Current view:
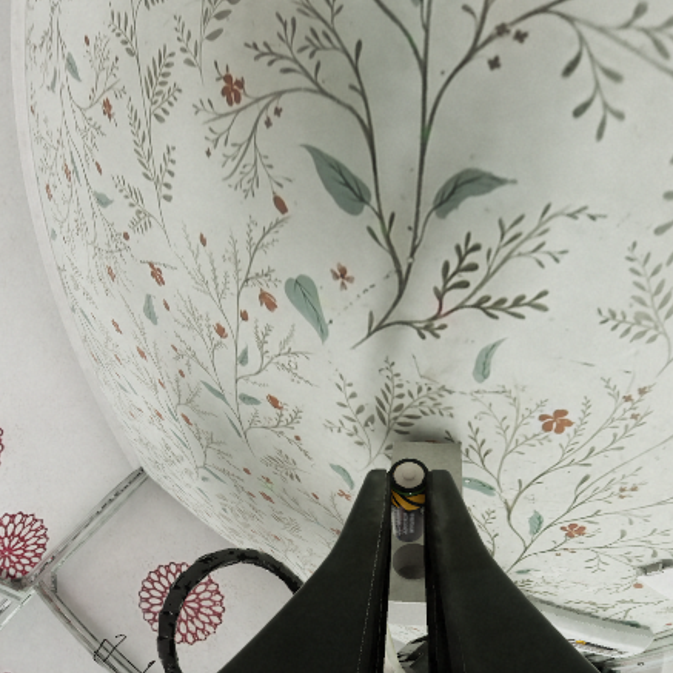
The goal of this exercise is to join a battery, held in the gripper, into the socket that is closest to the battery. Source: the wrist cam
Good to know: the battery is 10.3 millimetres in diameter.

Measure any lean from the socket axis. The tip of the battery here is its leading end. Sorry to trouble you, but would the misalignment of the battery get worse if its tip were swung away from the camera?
Yes
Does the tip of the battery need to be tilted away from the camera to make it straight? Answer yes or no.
no
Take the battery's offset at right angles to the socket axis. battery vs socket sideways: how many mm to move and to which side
2.3 mm, right
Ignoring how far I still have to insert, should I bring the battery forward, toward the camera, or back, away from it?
I should bring it forward.
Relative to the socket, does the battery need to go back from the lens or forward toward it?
Forward toward the lens, 3.8 mm.
